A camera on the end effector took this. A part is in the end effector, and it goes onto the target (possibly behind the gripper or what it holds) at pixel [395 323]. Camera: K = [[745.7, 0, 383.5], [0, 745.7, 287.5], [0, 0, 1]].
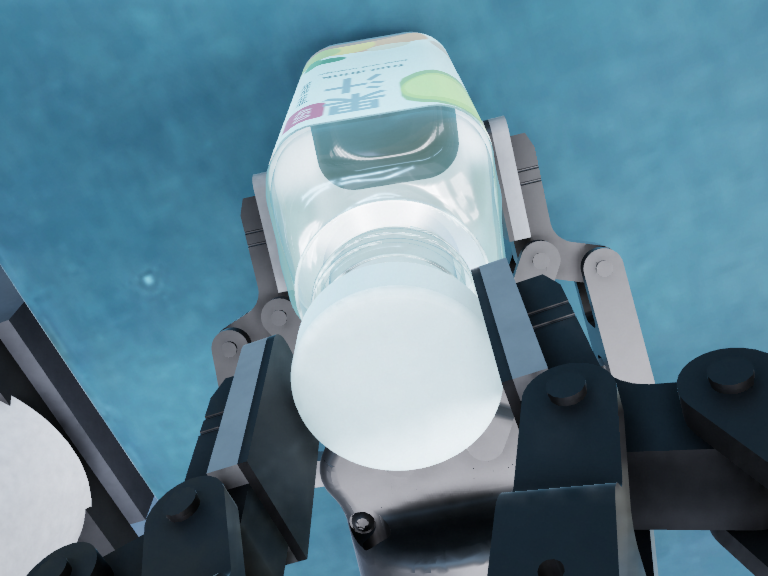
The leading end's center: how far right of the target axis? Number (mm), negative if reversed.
0

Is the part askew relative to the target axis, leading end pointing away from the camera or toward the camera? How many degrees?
Away, 4°

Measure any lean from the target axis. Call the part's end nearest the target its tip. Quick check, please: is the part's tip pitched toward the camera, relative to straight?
No

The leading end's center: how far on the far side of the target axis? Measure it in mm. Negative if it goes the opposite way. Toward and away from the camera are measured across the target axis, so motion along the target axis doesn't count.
0

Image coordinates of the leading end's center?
(396, 354)

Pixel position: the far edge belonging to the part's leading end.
(401, 438)

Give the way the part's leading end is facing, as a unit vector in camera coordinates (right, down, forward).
[0.01, -0.41, 0.91]

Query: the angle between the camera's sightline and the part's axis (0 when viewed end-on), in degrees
29°

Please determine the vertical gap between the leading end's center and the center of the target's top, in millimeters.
11 mm

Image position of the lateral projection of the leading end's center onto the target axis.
(397, 353)

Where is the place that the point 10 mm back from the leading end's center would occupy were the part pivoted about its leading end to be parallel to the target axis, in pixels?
(398, 384)
